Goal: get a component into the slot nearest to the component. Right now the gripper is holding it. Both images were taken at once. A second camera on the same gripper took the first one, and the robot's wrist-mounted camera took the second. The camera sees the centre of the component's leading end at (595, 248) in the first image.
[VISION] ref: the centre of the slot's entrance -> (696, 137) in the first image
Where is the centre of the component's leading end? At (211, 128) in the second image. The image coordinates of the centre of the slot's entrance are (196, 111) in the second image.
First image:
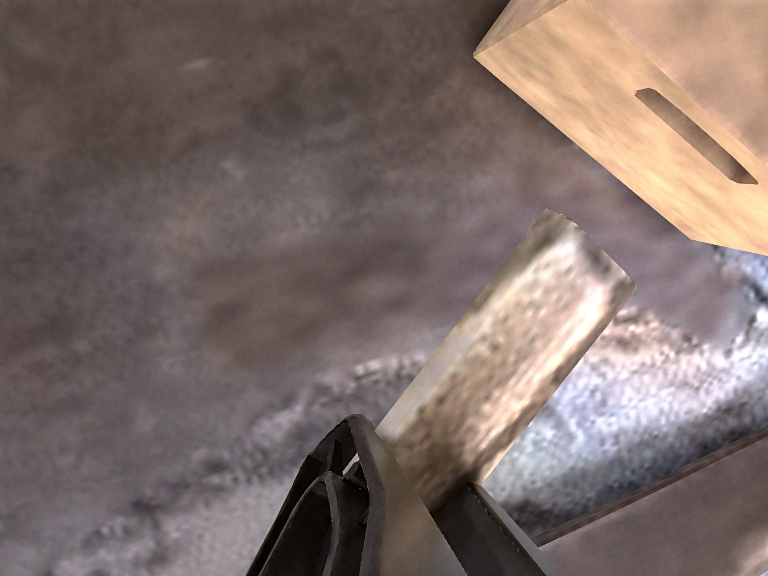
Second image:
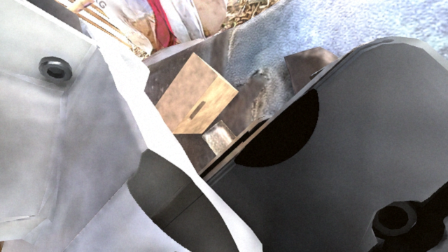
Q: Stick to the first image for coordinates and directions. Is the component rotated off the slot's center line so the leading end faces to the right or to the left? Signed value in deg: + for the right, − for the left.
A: 0

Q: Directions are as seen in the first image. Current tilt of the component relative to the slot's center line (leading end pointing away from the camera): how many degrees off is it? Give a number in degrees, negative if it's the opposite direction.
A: 1

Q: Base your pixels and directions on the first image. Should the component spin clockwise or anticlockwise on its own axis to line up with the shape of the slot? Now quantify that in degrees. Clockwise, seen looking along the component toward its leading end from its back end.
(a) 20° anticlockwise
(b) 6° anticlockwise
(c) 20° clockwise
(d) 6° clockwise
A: a

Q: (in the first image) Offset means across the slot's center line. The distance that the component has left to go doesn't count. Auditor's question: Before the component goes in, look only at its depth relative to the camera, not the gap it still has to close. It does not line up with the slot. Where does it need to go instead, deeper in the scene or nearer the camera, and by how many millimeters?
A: Nearer the camera, 1.8 mm

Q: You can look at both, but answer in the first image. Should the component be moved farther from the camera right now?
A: No
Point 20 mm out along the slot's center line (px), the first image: (612, 246)
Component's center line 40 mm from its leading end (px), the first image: (438, 448)
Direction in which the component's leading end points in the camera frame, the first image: [0.60, -0.79, -0.07]
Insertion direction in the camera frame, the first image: [0.59, -0.80, -0.09]
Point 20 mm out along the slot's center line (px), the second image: (210, 126)
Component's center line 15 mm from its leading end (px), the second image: (222, 141)
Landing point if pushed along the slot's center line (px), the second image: (197, 112)
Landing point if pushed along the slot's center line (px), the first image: (683, 134)

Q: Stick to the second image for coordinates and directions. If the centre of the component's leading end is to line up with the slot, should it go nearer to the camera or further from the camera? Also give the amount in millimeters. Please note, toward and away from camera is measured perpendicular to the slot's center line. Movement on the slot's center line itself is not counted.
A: Nearer, 2.6 mm

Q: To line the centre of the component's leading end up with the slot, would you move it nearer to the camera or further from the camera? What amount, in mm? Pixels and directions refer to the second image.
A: Nearer, 2.6 mm
